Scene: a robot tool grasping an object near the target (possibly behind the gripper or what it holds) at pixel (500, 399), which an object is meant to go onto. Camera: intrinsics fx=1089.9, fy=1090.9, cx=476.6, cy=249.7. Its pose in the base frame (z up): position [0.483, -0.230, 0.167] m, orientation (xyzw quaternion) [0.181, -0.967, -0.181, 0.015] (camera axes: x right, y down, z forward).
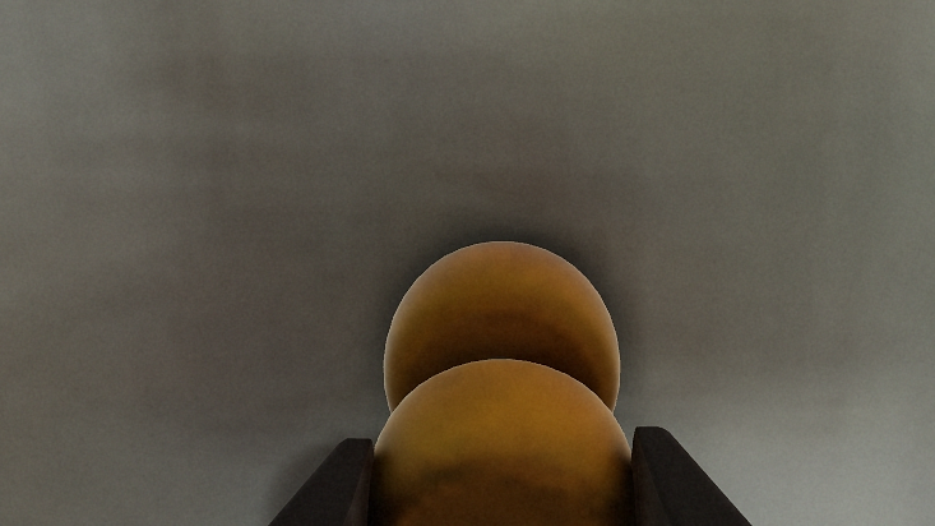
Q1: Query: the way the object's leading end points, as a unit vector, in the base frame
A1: [0.06, -0.13, -0.99]
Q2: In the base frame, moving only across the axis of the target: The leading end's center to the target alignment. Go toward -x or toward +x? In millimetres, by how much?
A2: 1.4 mm +x
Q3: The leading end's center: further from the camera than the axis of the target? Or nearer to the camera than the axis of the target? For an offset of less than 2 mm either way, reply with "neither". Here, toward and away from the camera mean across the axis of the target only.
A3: Further
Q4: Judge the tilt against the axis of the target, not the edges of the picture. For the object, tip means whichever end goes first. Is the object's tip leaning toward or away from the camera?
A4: It's leaning toward the camera.
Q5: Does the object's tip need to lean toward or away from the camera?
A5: It needs to lean away from the camera.
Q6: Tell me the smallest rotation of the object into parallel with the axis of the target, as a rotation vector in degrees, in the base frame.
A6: [7, 4, 0]
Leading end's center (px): (502, 447)
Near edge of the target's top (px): (503, 297)
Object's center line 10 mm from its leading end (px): (502, 509)
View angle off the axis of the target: 29°
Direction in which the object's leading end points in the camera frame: [0.02, -0.48, 0.88]
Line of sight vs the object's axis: 39°
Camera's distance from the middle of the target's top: 12.6 cm
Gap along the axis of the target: 5.1 mm
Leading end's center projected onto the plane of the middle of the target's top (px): (502, 424)
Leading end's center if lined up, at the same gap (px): (499, 421)
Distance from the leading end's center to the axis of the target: 3.3 mm
